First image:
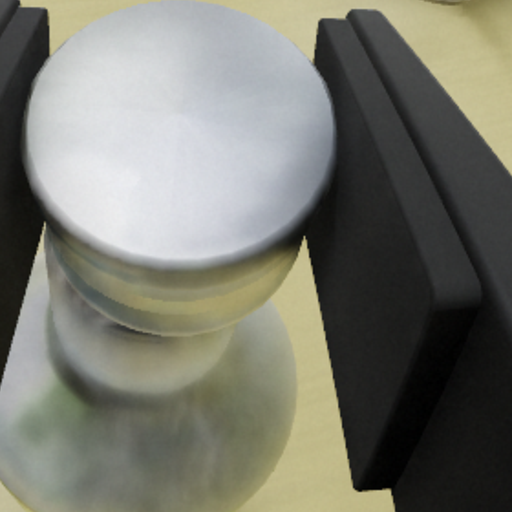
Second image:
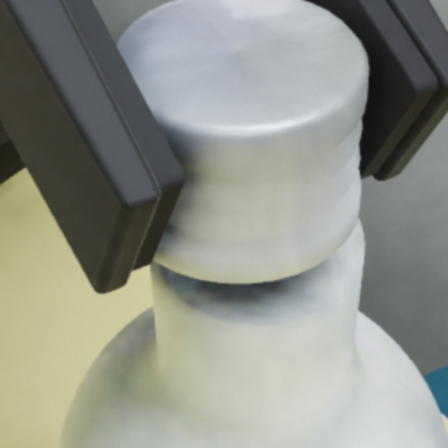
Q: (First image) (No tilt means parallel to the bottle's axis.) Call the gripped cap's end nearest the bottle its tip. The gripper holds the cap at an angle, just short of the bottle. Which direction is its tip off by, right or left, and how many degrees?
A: Right, 3 degrees

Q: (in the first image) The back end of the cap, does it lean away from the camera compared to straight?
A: No

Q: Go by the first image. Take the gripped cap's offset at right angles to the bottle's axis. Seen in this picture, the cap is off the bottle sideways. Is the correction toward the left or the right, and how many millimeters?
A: Toward the left, 2.1 mm

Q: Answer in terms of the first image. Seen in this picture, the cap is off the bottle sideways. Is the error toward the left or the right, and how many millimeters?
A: Toward the right, 2.1 mm

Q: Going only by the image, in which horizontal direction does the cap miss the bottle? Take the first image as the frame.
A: Rightward
